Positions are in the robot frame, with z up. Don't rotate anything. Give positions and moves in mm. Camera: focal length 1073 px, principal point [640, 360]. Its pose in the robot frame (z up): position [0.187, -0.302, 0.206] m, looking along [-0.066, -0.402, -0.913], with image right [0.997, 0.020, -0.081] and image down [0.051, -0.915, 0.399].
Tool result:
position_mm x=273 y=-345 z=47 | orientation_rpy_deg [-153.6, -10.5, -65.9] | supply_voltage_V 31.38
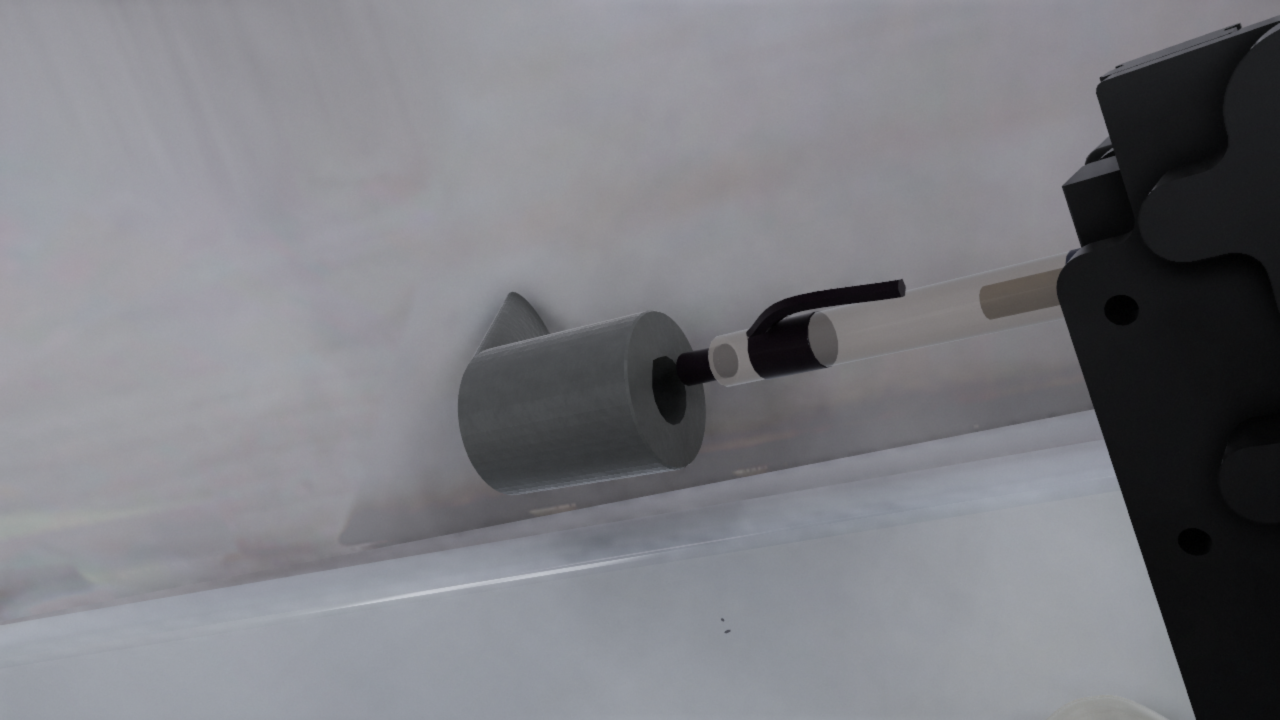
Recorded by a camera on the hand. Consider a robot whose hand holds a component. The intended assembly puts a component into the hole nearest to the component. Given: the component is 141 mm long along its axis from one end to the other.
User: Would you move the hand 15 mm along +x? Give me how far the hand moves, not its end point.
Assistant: x=15 y=0 z=0

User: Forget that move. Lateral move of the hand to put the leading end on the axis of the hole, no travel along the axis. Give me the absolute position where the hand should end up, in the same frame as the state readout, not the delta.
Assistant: x=273 y=-347 z=51
